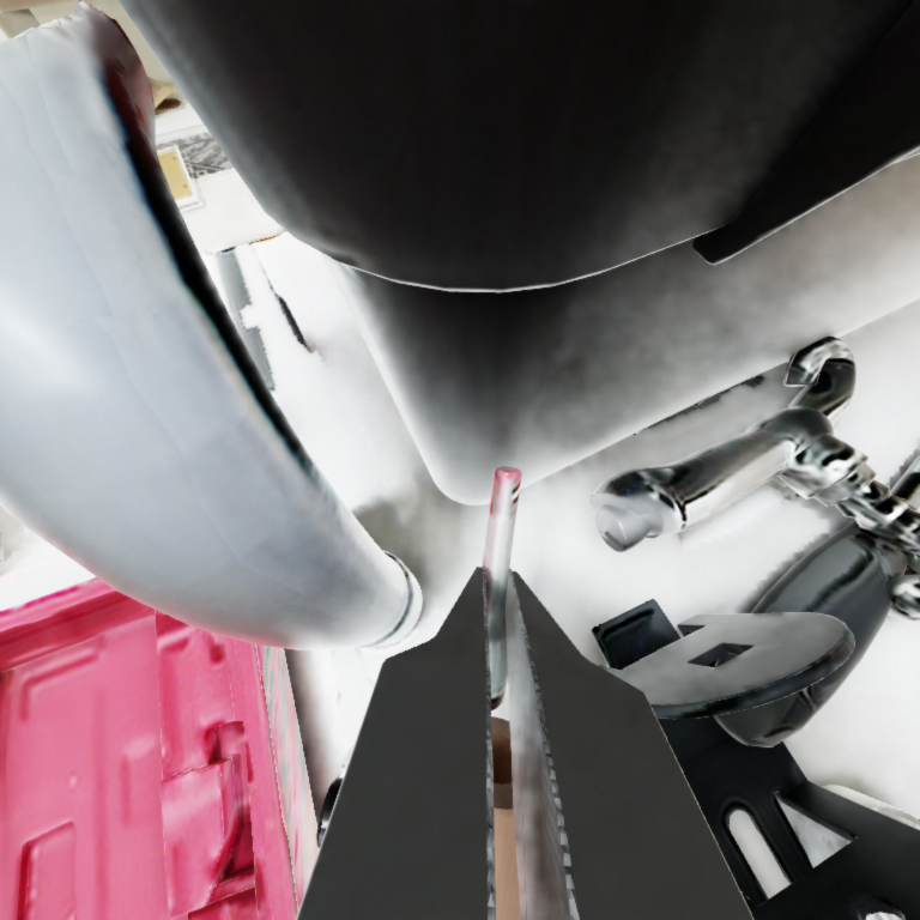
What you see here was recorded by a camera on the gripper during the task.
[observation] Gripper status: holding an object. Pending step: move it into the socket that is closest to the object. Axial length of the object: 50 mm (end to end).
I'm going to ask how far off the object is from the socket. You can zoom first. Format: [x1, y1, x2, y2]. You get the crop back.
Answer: [290, 500, 630, 840]
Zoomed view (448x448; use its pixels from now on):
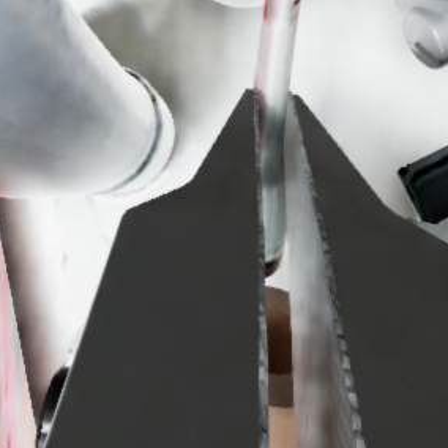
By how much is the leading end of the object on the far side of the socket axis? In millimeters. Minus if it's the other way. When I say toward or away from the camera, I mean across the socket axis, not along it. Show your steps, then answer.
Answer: Leading end at (252, 258), socket at (269, 337)
Gap along the axis ≈ 3.7 mm
Pushed straight in, it lands at (249, 280)
Its miss has a component of 50.2 px further from the camera
Scale that way ≈ 5.14 px/mm
Offset = 50.2 / 5.14 = 9.8 mm
Answer: 9.8
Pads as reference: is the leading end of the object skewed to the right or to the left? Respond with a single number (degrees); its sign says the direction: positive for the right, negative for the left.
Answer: -2
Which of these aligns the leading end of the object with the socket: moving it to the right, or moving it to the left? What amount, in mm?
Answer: 4.2 mm right
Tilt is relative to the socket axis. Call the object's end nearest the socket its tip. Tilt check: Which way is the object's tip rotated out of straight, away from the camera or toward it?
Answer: The tip is rotated 4° away from the camera.
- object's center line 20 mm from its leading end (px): (268, 145)
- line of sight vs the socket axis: 48°
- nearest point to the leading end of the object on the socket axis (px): (273, 312)
